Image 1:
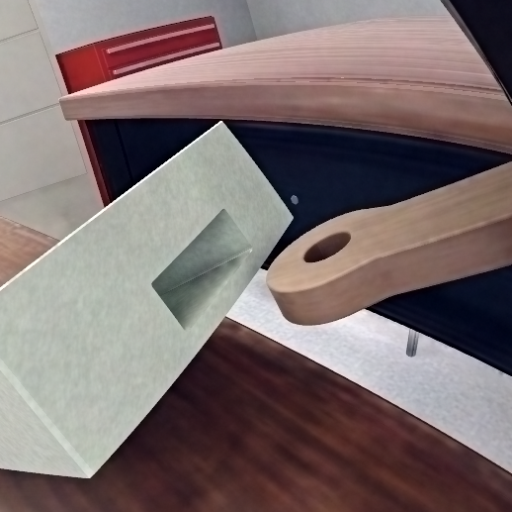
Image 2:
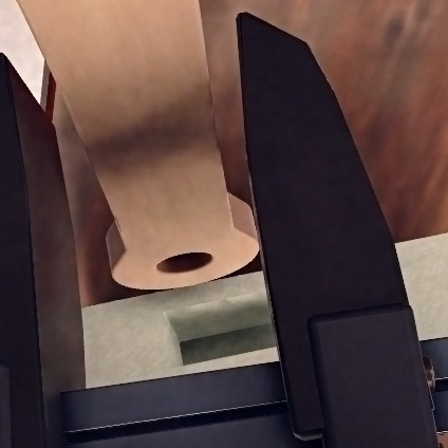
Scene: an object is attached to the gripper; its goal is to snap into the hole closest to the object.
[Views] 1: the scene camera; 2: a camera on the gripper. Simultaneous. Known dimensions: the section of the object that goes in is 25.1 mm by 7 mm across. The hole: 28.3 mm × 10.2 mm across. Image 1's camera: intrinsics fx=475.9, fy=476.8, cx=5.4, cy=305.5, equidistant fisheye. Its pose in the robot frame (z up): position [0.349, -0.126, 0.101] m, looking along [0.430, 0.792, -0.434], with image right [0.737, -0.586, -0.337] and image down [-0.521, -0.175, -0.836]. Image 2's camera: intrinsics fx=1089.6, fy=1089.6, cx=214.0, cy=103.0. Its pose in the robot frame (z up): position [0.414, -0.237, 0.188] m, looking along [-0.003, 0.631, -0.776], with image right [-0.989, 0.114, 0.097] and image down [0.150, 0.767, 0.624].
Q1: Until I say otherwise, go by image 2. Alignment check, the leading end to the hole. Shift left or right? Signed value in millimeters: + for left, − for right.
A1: -9.5

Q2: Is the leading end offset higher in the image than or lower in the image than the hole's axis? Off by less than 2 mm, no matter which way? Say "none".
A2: higher

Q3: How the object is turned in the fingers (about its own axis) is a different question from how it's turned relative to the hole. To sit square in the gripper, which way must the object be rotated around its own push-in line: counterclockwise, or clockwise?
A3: It must be rotated clockwise, by 4 degrees.

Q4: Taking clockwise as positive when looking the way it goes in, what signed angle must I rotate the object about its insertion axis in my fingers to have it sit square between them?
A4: 4°

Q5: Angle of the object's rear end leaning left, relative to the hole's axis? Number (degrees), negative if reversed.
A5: 1

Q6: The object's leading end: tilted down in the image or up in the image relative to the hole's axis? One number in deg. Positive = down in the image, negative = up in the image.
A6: 6

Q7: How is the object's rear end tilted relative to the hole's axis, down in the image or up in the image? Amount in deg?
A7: 6° up

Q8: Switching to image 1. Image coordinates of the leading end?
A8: (278, 280)

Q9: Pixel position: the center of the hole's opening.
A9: (208, 264)

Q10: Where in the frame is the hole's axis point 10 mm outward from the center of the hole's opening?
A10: (247, 243)

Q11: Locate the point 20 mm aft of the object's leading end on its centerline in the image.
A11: (371, 253)

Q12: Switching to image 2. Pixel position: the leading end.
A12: (189, 267)

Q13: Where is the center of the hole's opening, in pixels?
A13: (243, 323)

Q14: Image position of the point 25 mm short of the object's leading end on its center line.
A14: (175, 217)

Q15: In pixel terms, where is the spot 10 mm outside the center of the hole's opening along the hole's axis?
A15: (242, 314)

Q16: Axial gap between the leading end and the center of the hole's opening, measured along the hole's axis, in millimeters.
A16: 5.6 mm

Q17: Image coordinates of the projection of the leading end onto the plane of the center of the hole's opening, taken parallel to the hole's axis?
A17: (191, 273)

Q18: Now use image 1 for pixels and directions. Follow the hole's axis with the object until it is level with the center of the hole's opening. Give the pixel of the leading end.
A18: (257, 289)

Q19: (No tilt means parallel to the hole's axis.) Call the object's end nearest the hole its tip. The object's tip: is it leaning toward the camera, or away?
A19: toward
